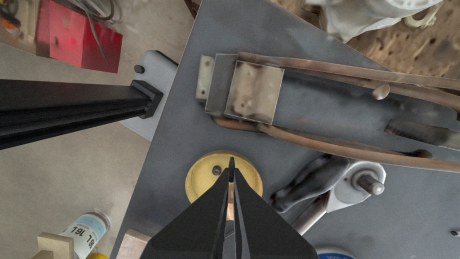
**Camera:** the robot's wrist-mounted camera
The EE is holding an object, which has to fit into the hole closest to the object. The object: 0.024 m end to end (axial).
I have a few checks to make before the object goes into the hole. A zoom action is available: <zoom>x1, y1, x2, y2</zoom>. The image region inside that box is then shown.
<zoom>180, 140, 280, 240</zoom>
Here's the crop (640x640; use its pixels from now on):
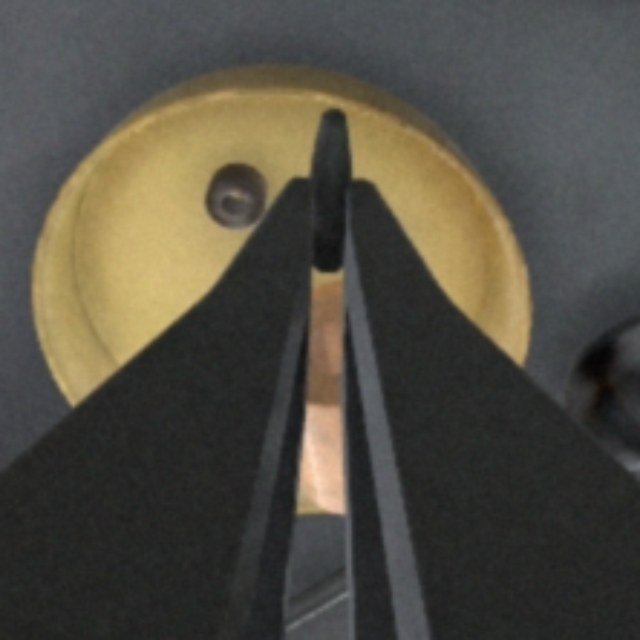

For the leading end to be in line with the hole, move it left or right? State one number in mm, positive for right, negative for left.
-1.2

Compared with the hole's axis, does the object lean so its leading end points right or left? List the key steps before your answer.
Leading end at [327, 260]
20 mm back along its center line: [331, 139]
If it were straight, that would be at [308, 142]
The difference has a component of 24.0 px right
At about 8.48 px/mm, that's 24.0 / 8.48 = 2.8 mm
Its tail end leans asin(2.8 / 20) = 8° that way, so its leading end points left
Final answer: left

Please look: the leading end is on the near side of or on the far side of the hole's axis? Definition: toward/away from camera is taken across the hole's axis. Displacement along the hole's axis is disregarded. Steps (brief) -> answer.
Leading end at [327, 260], hole at [333, 347]
Gap along the axis ≈ 21.3 mm
Pushed straight in, it lands at [345, 365]
Its miss has a component of 20.3 px to the near side
Scale that way ≈ 6.28 px/mm
Offset = 20.3 / 6.28 = 3.2 mm
Final answer: near side
